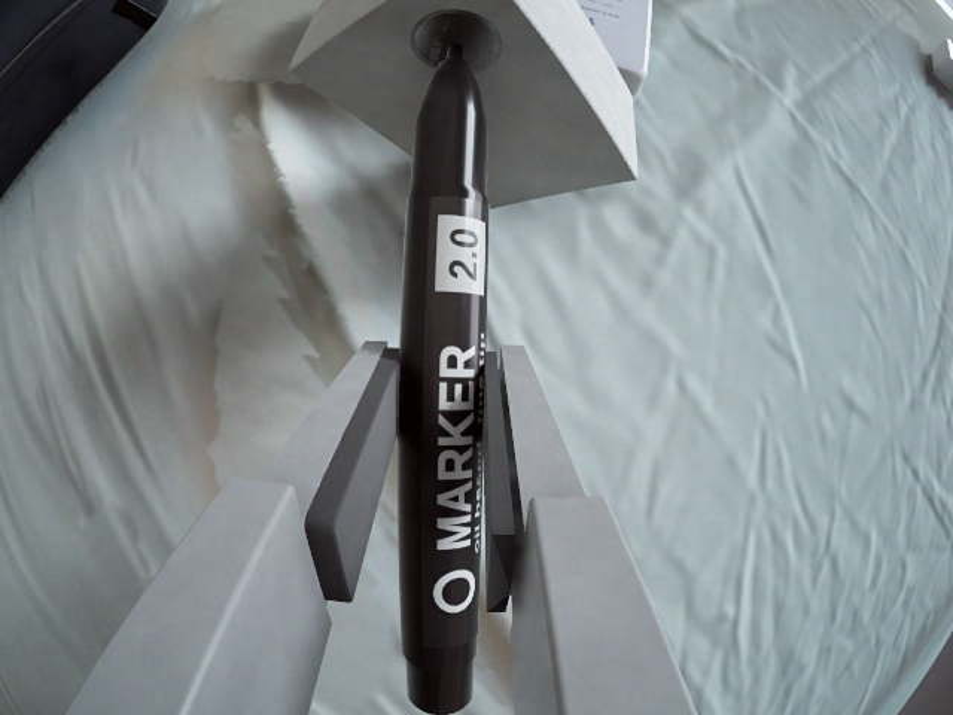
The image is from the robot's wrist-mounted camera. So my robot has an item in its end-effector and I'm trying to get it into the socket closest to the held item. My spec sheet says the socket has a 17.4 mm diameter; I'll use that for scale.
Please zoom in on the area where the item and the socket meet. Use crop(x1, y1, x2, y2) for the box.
crop(330, 0, 630, 300)
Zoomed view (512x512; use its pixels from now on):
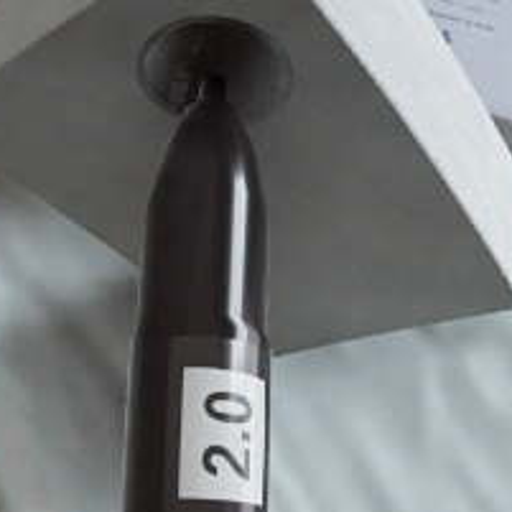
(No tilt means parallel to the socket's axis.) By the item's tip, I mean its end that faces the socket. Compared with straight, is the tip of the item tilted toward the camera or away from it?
The tip is tilted 8° toward the camera.
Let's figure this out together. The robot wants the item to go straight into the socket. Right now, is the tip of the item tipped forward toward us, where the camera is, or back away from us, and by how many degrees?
Forward toward us, 8 degrees.
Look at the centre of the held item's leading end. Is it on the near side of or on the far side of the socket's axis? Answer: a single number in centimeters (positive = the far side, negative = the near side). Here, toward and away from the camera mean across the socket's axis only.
0.0
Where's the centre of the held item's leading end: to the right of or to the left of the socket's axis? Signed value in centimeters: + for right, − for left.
0.0
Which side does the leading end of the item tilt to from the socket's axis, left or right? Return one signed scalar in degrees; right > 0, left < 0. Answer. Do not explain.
-7
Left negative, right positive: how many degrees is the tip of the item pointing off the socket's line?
-7°
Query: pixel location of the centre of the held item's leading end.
[215, 74]
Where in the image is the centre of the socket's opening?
[214, 75]
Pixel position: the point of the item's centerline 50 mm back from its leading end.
[196, 456]
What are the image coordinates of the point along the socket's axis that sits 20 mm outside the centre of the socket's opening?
[189, 188]
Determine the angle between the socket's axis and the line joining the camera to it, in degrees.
41°
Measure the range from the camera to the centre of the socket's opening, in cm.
10.4 cm
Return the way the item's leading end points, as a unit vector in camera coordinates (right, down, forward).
[0.02, -1.00, 0.03]
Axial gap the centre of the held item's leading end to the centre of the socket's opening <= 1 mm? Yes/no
Yes
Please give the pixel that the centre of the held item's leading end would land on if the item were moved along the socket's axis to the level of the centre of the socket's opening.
[215, 73]
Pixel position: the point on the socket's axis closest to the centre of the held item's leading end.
[214, 76]
